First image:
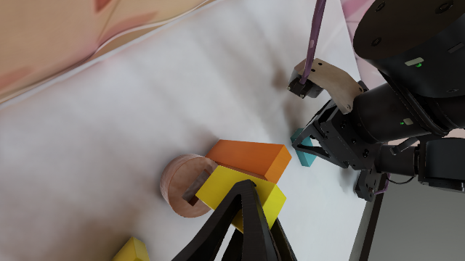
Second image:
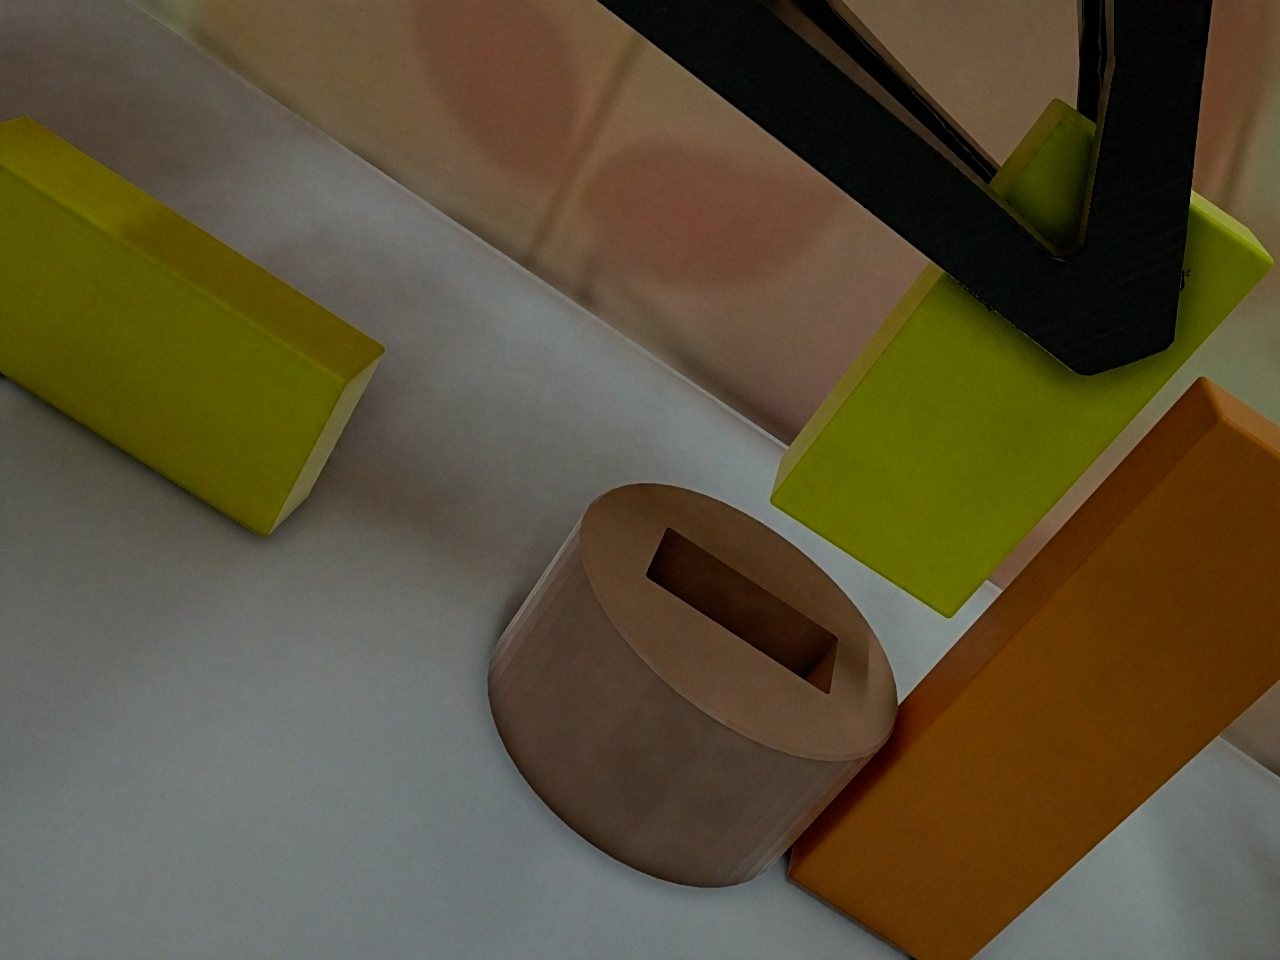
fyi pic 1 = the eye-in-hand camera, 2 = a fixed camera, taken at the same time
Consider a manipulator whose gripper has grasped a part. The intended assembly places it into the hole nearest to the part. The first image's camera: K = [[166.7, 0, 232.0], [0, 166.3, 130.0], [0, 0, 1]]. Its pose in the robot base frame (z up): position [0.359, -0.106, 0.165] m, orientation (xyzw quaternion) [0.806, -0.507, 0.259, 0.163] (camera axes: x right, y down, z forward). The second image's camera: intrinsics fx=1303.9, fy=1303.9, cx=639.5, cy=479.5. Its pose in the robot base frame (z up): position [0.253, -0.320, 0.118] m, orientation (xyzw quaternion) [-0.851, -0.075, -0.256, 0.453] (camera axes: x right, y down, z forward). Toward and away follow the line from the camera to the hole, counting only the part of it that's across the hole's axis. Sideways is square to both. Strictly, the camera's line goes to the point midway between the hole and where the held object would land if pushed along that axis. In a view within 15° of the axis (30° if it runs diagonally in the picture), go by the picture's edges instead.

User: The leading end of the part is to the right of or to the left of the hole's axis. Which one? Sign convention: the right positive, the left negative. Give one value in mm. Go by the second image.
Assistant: 6.4
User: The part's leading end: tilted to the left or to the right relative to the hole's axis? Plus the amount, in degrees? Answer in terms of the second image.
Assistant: 0°
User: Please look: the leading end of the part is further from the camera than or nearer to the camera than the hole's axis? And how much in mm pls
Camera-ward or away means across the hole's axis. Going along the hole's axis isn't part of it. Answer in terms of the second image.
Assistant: 3.6 mm further
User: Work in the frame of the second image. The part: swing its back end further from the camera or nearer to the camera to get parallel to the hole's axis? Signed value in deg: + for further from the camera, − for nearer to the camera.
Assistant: 1
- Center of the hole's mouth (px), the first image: (199,187)
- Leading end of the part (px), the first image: (212,184)
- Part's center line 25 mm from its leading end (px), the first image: (230,194)
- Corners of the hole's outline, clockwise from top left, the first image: (205,168), (215,178), (192,206), (180,196)
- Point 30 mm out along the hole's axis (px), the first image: (216,198)
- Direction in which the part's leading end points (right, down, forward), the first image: [-0.59, -0.01, 0.81]
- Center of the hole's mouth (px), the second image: (745,608)
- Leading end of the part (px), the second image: (861,537)
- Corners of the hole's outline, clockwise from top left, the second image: (667,526), (838,637), (829,696), (644,576)
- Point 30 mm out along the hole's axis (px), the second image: (869,450)
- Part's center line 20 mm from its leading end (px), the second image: (952,429)
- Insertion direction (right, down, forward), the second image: [-0.50, 0.73, 0.46]
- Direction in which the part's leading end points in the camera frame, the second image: [-0.50, 0.73, 0.47]
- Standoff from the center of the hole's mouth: 18.0 mm
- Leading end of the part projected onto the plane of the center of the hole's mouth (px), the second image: (788,627)
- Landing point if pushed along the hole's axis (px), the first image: (202,179)
